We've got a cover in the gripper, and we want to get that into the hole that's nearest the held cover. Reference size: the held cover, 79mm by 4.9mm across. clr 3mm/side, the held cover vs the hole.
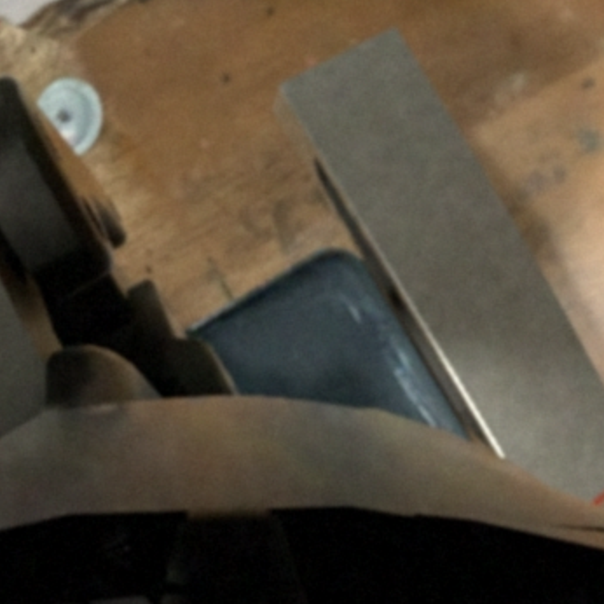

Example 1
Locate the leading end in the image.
(428, 372)
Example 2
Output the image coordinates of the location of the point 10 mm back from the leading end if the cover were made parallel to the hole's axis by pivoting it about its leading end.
(394, 394)
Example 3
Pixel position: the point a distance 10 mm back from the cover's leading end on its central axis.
(394, 394)
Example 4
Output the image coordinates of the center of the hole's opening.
(400, 307)
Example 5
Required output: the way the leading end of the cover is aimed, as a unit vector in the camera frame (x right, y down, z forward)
[0.83, -0.51, 0.25]
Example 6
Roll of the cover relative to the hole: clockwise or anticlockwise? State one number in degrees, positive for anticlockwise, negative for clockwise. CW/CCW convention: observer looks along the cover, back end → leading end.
0
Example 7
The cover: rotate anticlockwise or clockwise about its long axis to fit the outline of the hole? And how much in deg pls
0°
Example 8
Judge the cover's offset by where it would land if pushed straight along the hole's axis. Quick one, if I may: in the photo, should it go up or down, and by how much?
Up, 17 mm
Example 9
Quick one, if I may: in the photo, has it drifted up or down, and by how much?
Down, 17 mm
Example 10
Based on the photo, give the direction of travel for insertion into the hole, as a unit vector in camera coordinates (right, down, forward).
[0.82, -0.51, 0.25]
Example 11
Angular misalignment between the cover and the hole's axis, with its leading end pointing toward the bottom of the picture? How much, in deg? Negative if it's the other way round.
0
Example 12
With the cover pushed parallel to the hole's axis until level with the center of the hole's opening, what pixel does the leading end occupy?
(439, 364)
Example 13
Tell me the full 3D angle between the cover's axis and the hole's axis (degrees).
0°
